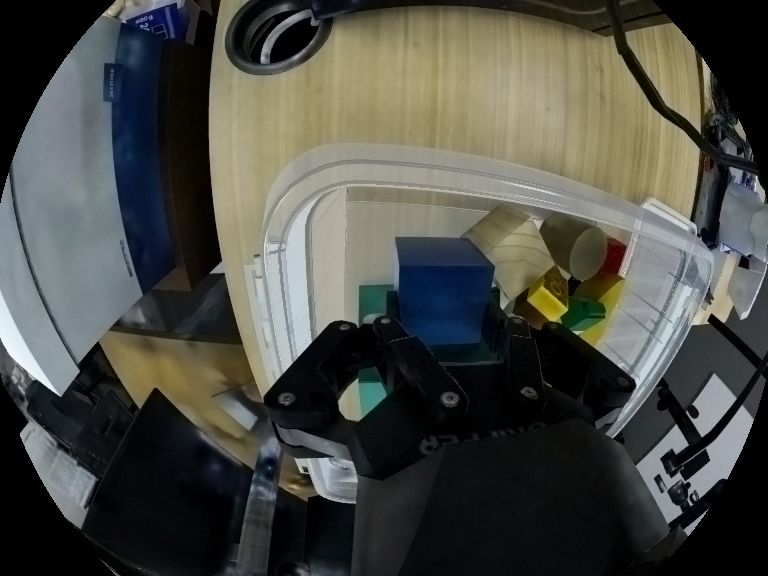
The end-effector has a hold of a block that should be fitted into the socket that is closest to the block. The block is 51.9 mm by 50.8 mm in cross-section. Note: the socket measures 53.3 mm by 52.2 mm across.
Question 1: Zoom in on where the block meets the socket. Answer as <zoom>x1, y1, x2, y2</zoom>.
<zoom>340, 240, 500, 400</zoom>
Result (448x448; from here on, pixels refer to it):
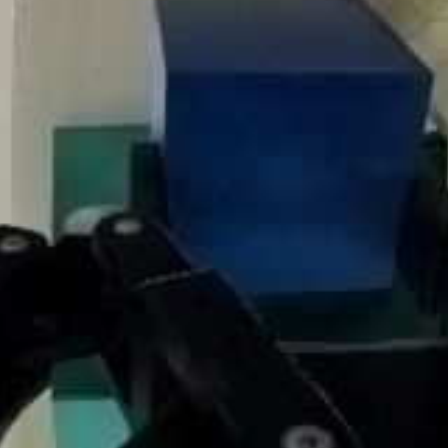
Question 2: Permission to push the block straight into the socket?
No. Turn the block 4° anticlockwise, as seen from its rear end. Then push it straight in.
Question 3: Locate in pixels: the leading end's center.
(260, 228)
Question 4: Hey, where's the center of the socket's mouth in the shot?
(257, 247)
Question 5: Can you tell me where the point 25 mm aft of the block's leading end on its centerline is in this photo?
(269, 137)
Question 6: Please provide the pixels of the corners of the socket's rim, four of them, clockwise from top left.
(141, 197), (327, 188), (391, 304), (163, 324)
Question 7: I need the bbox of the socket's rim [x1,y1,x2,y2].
[141, 188, 391, 324]
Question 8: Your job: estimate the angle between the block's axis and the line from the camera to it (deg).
56°
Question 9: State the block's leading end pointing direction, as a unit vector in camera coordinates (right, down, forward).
[0.00, 0.89, 0.46]
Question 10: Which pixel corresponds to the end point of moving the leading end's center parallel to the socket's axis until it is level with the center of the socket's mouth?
(257, 248)
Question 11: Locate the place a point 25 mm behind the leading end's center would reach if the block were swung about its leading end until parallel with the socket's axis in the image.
(269, 137)
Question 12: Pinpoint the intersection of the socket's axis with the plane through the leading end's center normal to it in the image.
(259, 227)
